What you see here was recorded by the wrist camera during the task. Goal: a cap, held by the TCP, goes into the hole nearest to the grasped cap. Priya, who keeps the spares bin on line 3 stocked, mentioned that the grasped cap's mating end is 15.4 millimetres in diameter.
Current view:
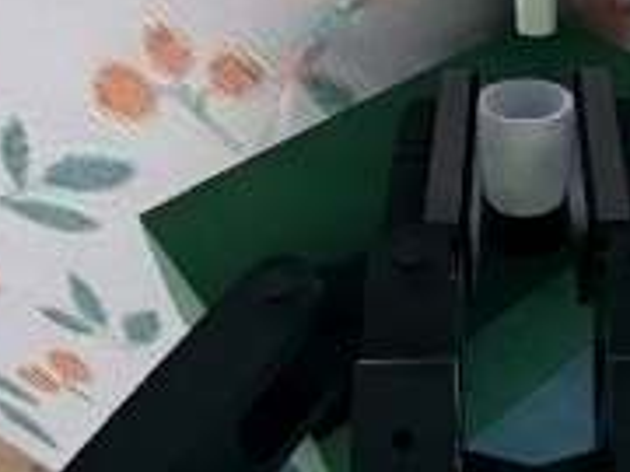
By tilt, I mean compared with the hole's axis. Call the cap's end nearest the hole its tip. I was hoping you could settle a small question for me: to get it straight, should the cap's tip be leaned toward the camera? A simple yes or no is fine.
No
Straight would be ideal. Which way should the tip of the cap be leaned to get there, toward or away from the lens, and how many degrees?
Away from the lens, 8.0°
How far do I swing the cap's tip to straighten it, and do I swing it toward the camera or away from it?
8.0°, away from the camera
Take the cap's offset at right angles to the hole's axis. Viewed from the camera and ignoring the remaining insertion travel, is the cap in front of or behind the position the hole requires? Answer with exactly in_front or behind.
in_front
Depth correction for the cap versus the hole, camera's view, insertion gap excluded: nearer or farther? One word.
farther
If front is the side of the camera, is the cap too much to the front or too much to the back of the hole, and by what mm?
Too much to the front, 2.0 mm.
